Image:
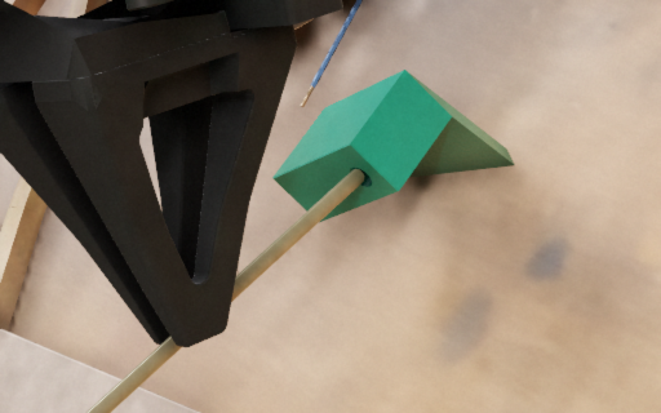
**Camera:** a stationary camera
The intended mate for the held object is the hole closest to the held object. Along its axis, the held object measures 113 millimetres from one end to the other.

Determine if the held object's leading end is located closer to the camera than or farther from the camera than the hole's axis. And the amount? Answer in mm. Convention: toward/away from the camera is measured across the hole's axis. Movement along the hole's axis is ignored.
Closer, 1.8 mm
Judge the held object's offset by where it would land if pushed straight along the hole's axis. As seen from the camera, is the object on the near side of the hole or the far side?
near
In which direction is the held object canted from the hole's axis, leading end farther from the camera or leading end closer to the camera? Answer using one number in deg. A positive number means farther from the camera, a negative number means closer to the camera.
7
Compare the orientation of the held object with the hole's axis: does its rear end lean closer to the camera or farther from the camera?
Closer
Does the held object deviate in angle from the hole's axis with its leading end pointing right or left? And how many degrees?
Right, 9 degrees
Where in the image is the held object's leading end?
(359, 174)
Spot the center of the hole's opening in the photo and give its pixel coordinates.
(360, 177)
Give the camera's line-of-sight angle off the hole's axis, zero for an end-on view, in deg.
61 degrees
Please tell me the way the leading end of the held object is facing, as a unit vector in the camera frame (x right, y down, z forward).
[0.61, -0.56, 0.56]
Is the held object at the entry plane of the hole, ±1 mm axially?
Yes
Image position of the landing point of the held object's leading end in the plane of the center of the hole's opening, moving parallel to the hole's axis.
(360, 173)
